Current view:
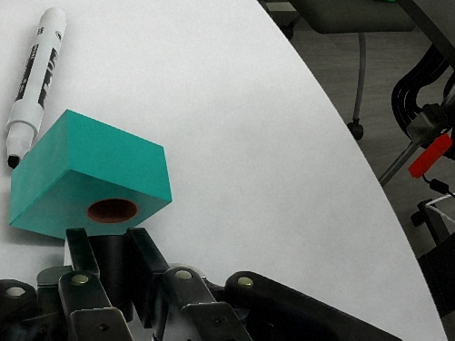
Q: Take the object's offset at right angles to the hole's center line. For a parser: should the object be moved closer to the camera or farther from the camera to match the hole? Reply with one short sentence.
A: It should be moved closer to the camera.

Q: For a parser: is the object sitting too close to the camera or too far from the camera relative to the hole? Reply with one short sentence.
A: It is too far from the camera.

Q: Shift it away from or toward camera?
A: Toward

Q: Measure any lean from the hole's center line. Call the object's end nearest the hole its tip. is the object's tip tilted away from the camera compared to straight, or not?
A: no

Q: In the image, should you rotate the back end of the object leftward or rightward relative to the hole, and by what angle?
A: Rightward, 2°

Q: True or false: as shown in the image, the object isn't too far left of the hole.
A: False

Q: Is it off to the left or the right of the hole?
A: left

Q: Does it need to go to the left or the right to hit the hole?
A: right
